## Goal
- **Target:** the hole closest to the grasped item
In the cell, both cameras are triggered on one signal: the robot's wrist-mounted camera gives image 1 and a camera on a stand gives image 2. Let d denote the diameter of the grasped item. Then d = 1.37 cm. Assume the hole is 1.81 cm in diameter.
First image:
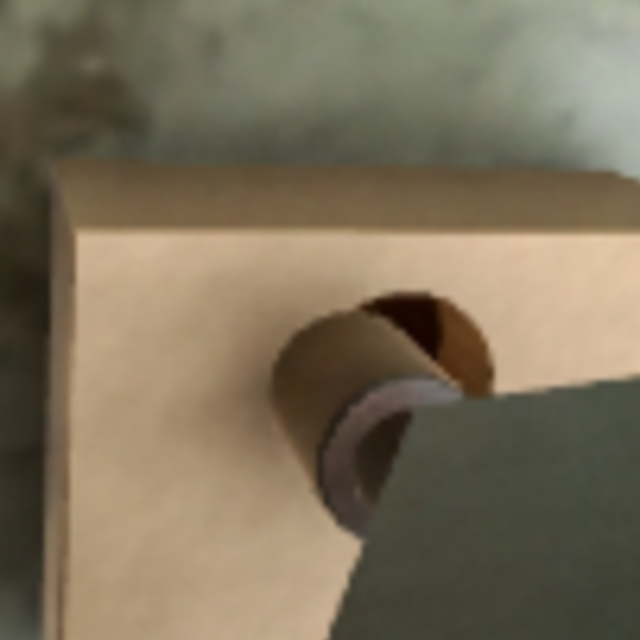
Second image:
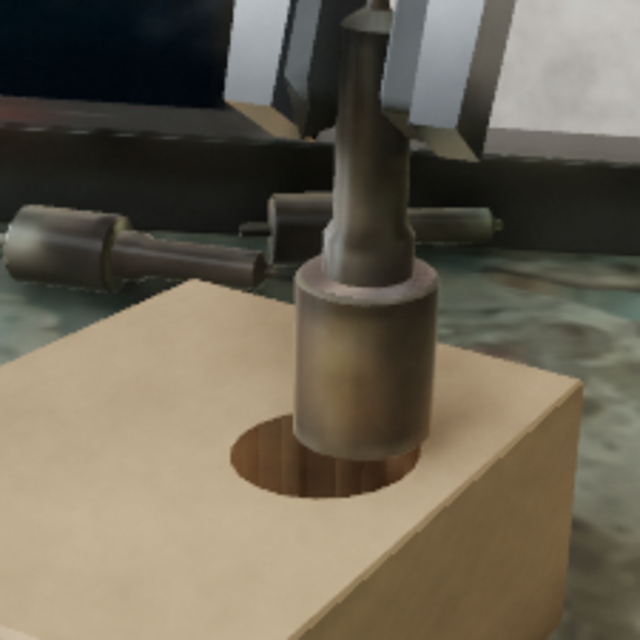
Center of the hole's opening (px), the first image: [399, 389]
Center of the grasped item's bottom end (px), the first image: [343, 385]
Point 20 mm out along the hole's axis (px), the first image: [480, 482]
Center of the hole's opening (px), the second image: [326, 451]
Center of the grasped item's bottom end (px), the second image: [363, 429]
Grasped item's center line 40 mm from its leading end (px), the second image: [376, 45]
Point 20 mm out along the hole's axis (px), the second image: [331, 263]
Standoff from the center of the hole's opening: 0.3 mm
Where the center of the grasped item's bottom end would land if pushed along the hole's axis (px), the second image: [362, 431]
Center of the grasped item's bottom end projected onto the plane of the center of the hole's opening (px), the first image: [343, 383]
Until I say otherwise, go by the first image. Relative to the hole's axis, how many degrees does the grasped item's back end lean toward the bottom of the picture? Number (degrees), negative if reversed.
0
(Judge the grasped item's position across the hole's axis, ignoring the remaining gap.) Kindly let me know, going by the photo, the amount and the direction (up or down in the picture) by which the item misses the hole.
Up, 1.1 mm
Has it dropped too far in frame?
No
